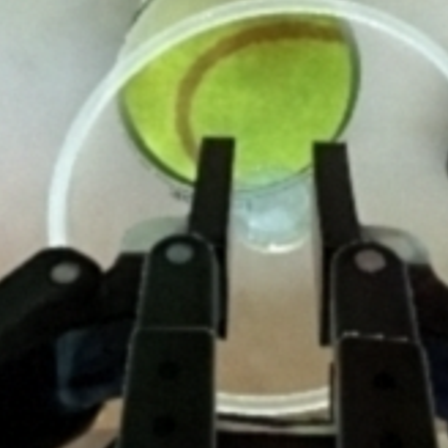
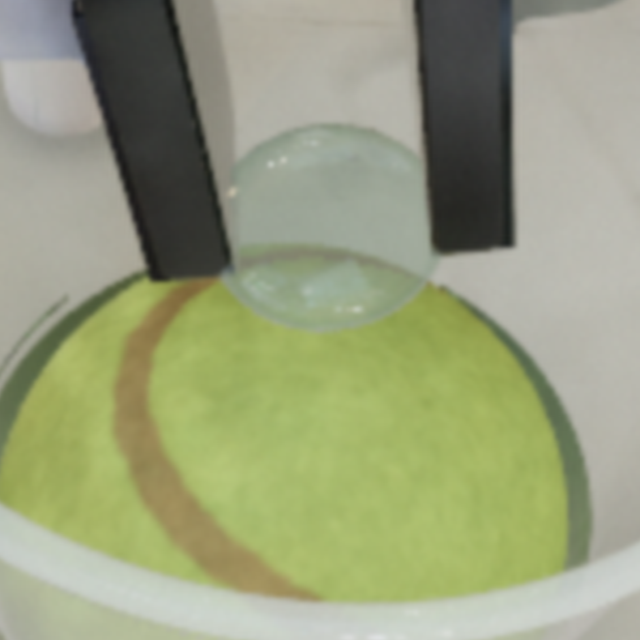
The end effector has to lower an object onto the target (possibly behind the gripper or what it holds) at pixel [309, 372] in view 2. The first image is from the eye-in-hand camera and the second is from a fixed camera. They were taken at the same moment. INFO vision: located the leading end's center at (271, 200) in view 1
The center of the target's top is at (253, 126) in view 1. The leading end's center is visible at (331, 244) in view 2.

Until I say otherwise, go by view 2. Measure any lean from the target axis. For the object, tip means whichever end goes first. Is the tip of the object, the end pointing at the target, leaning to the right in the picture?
Yes
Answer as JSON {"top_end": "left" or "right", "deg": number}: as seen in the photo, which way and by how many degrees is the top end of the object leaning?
{"top_end": "left", "deg": 10}
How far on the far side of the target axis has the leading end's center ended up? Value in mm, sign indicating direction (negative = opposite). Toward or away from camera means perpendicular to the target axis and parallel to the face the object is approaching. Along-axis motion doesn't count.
-3
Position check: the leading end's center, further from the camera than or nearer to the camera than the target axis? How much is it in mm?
nearer, 3 mm
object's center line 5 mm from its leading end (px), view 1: (271, 214)
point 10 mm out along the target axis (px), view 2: (317, 316)
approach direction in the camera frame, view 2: [-0.22, 0.57, 0.79]
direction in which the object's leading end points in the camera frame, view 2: [-0.05, 0.54, 0.84]
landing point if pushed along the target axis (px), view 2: (308, 401)
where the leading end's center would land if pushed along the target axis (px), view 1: (252, 138)
